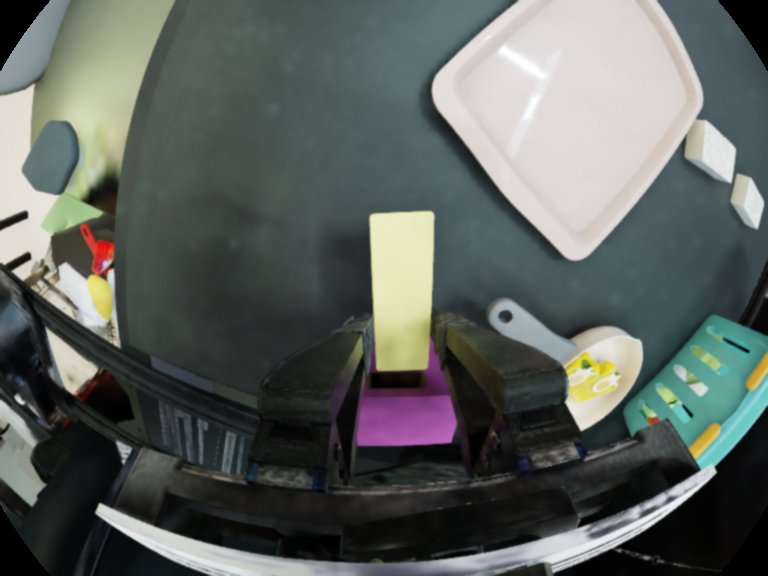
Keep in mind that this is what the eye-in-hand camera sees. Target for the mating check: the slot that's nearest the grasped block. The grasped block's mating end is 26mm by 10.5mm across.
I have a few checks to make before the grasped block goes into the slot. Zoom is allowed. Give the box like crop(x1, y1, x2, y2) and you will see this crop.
crop(240, 160, 510, 430)
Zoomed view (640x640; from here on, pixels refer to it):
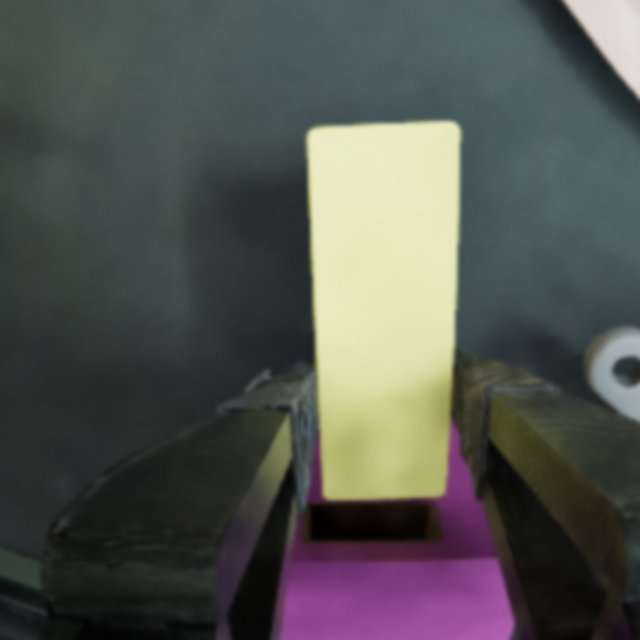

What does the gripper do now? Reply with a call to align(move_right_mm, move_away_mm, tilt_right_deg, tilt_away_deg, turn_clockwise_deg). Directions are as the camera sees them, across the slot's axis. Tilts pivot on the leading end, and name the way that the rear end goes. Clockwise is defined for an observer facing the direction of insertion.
align(-2.0, 1.5, 4, -5, -2)

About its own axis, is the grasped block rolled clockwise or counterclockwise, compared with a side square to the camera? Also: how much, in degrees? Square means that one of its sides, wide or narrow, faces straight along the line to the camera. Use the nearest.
counterclockwise, 2.8°

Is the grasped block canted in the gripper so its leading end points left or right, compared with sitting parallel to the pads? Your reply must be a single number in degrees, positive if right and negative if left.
0.4

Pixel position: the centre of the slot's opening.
[371, 521]

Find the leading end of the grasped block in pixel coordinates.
[383, 488]

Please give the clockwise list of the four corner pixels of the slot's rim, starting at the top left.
[310, 504], [429, 503], [436, 539], [310, 540]

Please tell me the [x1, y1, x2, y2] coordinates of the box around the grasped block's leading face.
[323, 473, 445, 503]

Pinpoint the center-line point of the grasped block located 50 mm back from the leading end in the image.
[382, 264]

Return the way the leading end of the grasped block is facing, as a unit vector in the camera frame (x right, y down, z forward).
[0.03, 0.94, 0.34]

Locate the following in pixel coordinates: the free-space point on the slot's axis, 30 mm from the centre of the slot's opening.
[379, 413]

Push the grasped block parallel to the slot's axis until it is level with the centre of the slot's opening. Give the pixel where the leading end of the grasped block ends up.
[380, 526]

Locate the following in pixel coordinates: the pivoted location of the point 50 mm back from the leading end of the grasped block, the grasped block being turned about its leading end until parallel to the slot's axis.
[398, 273]
